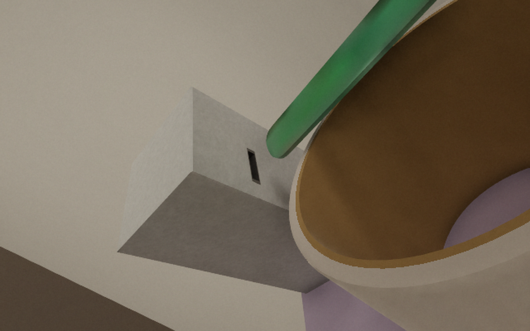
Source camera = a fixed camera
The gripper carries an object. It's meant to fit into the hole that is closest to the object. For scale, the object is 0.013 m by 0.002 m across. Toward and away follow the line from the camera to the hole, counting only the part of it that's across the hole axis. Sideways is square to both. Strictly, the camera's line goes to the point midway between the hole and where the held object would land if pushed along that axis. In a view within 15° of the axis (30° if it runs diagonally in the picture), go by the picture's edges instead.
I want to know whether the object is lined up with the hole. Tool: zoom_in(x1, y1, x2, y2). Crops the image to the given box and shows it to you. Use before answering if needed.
zoom_in(190, 20, 370, 200)
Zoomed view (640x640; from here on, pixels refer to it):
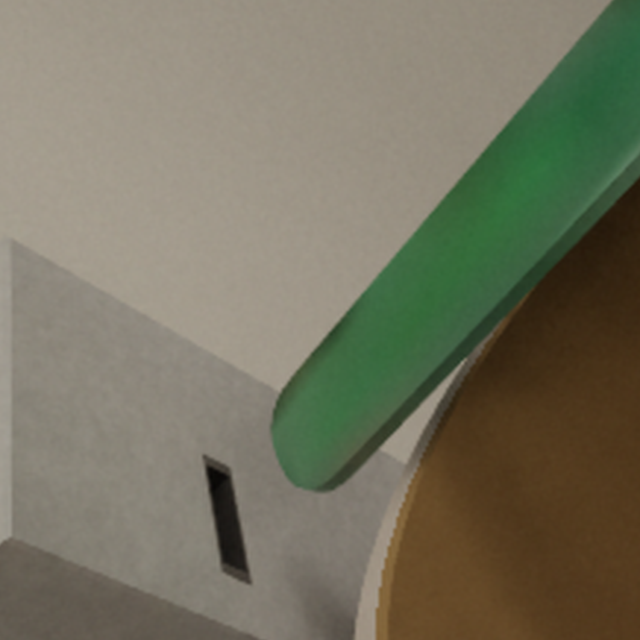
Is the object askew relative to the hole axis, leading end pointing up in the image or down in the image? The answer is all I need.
down
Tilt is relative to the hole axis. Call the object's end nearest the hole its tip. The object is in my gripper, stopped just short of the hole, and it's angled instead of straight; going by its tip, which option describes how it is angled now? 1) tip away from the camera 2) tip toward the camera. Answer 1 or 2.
1
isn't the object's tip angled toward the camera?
no
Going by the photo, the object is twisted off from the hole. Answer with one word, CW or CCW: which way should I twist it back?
CW
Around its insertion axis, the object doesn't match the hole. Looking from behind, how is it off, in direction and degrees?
Counter-clockwise by 12.9°
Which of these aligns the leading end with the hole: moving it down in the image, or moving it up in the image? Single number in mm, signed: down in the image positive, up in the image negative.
-0.2
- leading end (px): (286, 463)
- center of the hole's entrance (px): (226, 516)
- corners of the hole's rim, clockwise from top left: (206, 464), (229, 475), (247, 573), (222, 562)
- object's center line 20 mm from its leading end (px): (411, 325)
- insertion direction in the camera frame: [-0.65, 0.59, 0.48]
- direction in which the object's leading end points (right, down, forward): [-0.57, 0.61, 0.55]
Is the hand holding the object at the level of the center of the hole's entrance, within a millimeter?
no
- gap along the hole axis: 9.2 mm
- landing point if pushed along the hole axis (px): (229, 517)
